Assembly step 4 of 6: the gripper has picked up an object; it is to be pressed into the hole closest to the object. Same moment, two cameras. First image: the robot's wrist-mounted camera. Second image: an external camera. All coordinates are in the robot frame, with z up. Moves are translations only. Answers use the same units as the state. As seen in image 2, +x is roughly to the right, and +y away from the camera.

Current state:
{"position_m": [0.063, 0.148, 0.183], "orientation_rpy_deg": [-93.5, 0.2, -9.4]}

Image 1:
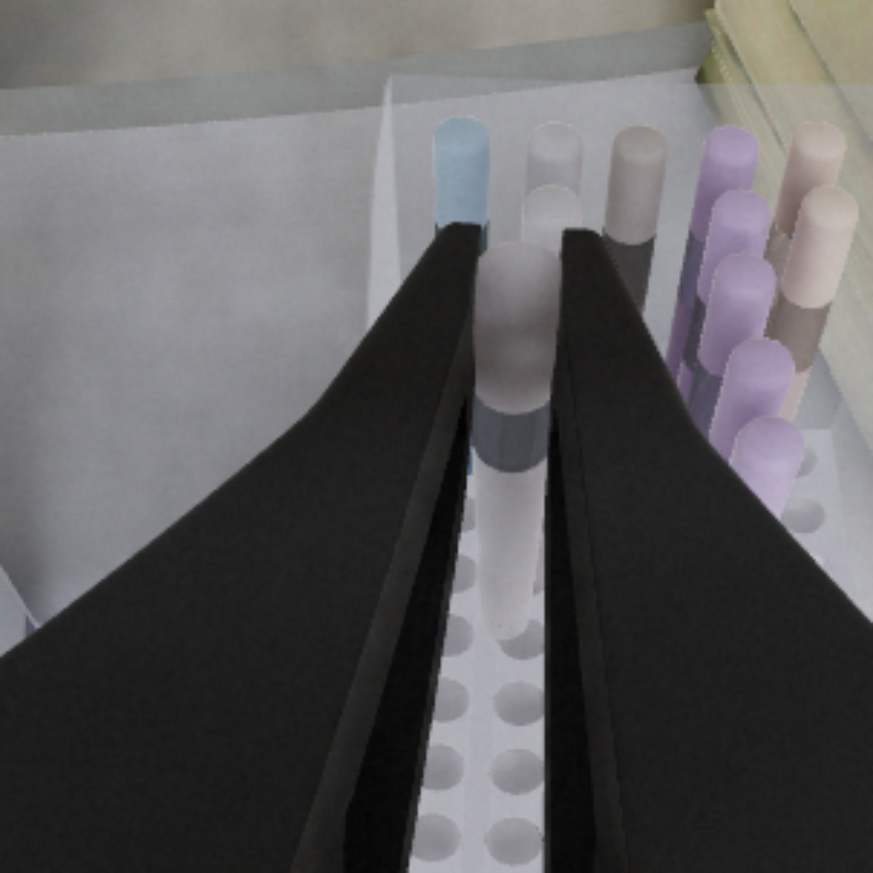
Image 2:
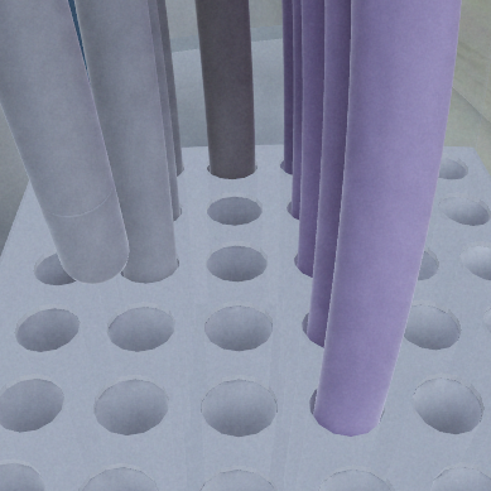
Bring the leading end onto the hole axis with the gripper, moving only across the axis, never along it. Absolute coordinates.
[0.067, 0.150, 0.183]
